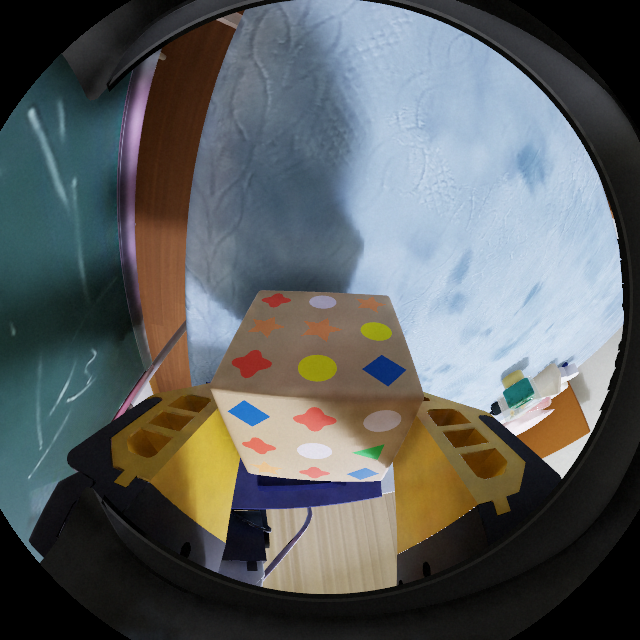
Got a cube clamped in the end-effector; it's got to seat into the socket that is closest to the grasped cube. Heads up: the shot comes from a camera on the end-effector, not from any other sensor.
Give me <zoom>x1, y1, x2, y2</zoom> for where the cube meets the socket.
<zoom>170, 200, 470, 500</zoom>
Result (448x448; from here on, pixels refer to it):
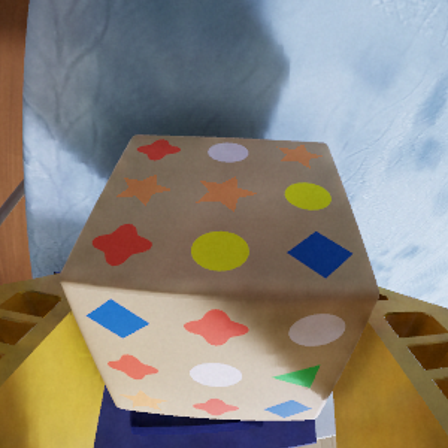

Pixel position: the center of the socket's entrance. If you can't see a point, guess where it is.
(196, 369)

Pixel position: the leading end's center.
(221, 339)

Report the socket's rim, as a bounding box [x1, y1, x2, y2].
[129, 304, 264, 435]

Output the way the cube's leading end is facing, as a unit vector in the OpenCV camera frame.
[-0.02, 0.84, 0.54]

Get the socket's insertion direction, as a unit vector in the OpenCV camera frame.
[-0.26, 0.50, 0.83]

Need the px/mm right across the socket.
2.2

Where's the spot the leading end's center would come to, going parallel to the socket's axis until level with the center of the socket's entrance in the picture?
(188, 353)

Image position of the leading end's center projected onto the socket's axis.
(232, 362)

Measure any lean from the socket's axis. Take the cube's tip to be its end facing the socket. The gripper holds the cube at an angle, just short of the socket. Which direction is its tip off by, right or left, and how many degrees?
Right, 13 degrees

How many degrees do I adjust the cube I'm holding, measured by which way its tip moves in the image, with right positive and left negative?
-13°

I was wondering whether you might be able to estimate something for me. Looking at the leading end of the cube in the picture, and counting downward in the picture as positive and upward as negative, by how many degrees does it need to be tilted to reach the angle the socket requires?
-26°

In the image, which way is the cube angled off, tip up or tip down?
Tip down

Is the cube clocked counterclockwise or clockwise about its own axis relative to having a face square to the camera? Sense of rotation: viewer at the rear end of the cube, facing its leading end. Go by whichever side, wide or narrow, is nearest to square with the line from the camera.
Clockwise

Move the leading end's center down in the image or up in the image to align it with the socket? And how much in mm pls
7 mm down

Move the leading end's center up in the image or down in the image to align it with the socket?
Down

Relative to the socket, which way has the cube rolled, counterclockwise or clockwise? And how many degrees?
10° clockwise

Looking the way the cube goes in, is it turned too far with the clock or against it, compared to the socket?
With it

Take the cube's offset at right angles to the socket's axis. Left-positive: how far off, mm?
4 mm

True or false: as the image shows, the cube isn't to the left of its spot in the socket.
False
